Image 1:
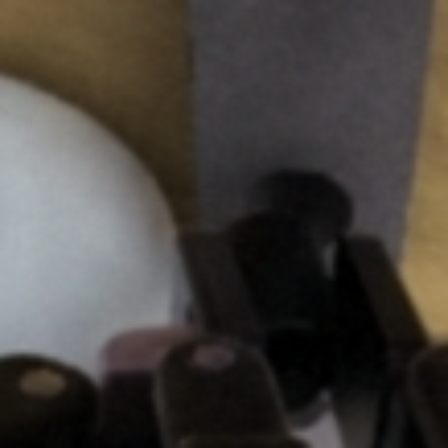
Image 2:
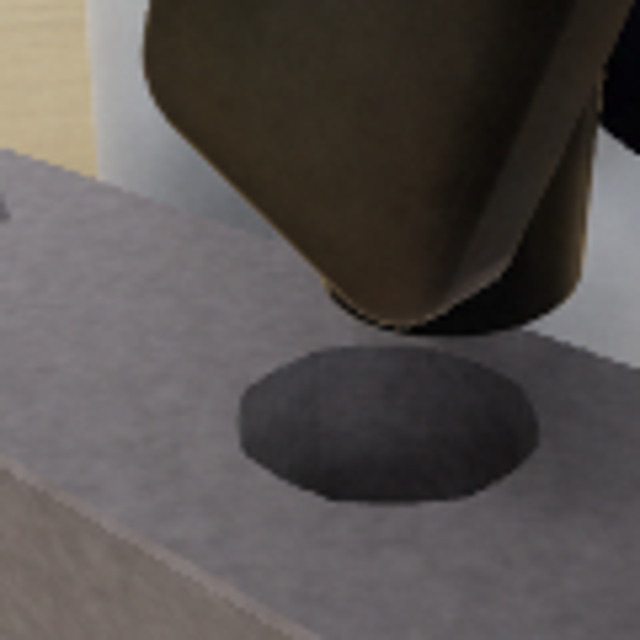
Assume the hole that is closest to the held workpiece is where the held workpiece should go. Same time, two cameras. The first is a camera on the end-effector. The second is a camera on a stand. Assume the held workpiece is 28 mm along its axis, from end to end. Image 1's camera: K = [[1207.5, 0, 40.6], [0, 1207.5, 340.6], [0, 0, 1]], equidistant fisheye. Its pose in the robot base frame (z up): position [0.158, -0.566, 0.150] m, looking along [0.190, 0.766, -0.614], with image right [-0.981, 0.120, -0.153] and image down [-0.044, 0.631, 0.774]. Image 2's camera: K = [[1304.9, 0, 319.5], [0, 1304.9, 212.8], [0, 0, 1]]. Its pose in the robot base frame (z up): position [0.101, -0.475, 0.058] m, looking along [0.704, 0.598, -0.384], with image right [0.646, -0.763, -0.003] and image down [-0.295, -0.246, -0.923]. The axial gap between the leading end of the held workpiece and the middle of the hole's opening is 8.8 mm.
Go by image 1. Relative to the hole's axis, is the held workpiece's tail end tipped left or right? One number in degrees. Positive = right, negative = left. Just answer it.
7
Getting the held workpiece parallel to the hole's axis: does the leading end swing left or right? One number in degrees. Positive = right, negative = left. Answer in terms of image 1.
7
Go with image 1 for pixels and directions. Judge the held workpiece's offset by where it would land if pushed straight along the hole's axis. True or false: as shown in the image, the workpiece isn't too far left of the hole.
False
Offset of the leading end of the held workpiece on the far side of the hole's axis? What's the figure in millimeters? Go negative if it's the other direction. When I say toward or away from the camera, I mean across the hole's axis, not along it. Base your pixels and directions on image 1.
-1.4
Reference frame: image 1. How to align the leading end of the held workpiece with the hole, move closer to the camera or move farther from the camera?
farther
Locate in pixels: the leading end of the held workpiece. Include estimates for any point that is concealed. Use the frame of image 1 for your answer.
(267, 247)
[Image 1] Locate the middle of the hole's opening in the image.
(295, 213)
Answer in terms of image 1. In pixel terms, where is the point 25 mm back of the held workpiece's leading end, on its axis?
(283, 379)
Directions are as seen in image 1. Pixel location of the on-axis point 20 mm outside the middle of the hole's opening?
(293, 311)
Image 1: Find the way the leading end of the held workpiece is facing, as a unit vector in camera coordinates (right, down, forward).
[0.03, -0.77, 0.64]
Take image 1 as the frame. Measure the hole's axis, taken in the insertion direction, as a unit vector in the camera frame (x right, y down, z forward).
[0.15, -0.77, 0.61]
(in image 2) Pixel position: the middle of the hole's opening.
(386, 416)
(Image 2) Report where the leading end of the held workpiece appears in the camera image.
(450, 268)
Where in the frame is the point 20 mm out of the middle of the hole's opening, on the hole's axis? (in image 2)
(392, 100)
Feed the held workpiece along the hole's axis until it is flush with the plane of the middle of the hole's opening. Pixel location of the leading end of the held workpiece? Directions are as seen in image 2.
(445, 397)
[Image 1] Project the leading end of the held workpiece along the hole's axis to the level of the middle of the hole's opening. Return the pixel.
(269, 205)
